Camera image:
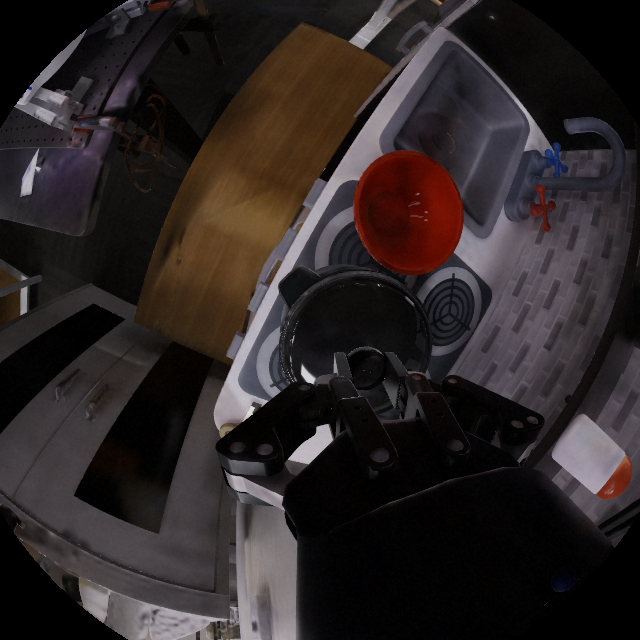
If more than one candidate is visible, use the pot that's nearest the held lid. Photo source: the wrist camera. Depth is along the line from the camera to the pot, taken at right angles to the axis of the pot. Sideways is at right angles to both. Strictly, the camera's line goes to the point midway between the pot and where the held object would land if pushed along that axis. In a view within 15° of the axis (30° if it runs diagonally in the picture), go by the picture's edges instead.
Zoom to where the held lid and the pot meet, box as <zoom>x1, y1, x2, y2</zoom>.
<zoom>180, 210, 490, 520</zoom>
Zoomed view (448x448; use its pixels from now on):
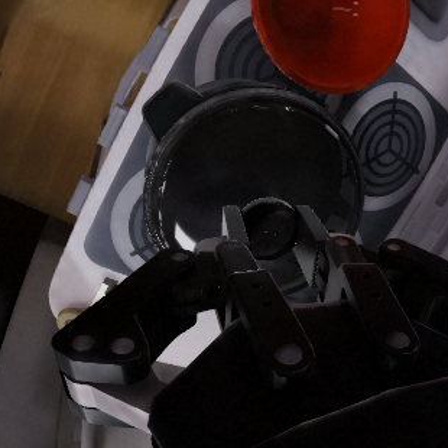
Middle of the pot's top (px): (248,190)
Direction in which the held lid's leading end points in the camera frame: [0.00, -0.26, 0.97]
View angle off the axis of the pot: 30°
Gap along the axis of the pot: 18.9 mm
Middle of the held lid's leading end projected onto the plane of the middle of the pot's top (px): (247,188)

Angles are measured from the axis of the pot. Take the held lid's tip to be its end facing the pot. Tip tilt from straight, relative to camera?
10° away from the camera.

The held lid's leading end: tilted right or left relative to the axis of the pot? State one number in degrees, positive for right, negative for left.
6
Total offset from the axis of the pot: 1.4 mm
